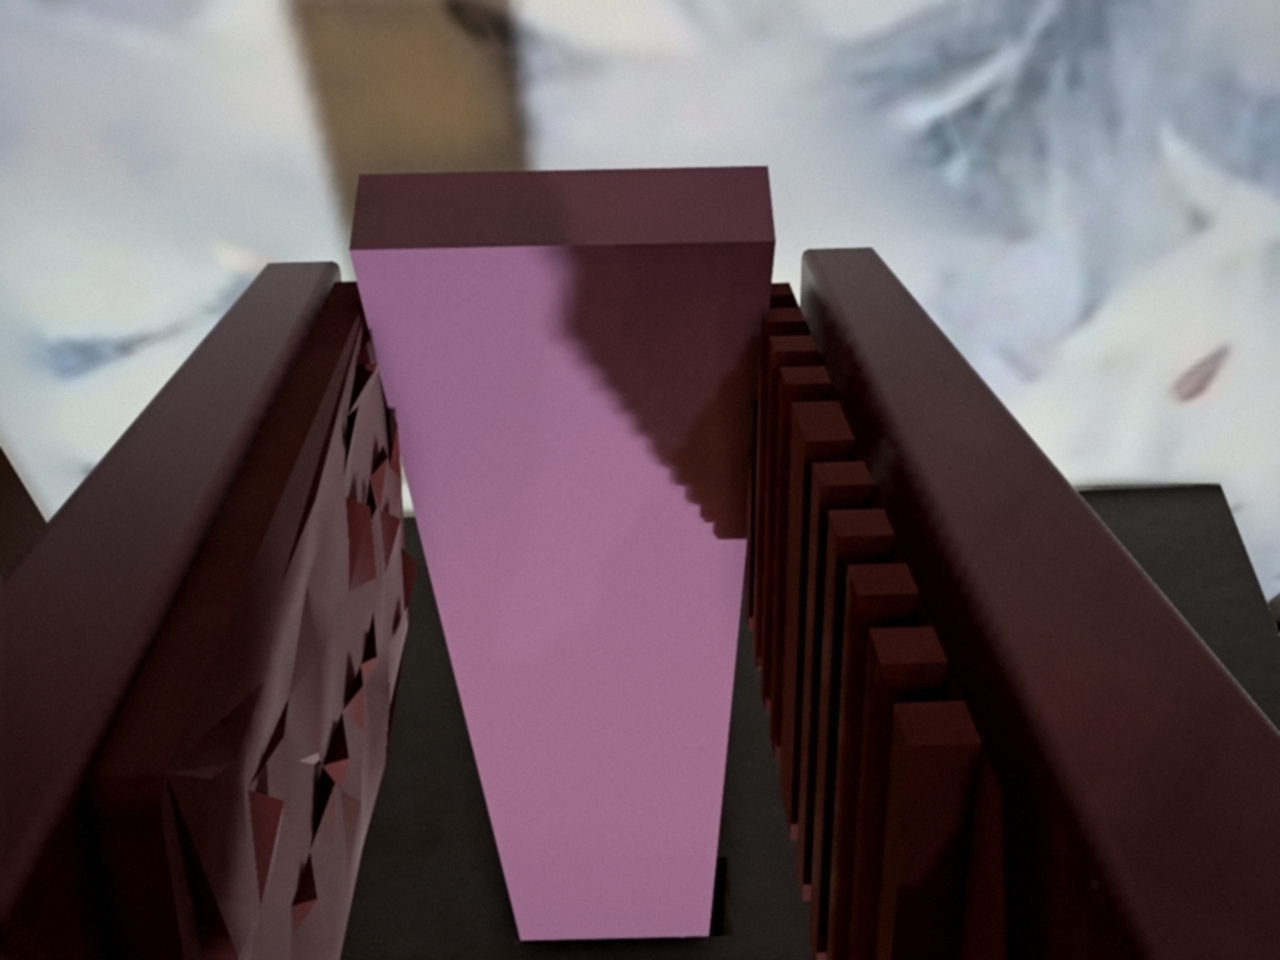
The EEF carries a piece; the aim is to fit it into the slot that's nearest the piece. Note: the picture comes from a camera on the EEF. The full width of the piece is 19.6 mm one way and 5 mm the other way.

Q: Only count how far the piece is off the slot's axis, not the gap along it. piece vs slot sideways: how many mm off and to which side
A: 1.0 mm, left
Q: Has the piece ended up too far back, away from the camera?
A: No
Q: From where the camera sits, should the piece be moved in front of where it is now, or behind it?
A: behind
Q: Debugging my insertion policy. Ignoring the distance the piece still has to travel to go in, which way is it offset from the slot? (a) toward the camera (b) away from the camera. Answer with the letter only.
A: a
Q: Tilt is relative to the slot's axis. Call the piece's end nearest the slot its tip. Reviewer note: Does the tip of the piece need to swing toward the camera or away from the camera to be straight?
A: The tip needs to swing 5.3° toward the camera.
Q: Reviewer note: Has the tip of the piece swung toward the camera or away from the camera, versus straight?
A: The tip has swung 5.3° away from the camera.
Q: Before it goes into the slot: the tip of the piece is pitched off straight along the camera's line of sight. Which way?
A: Away from the lens
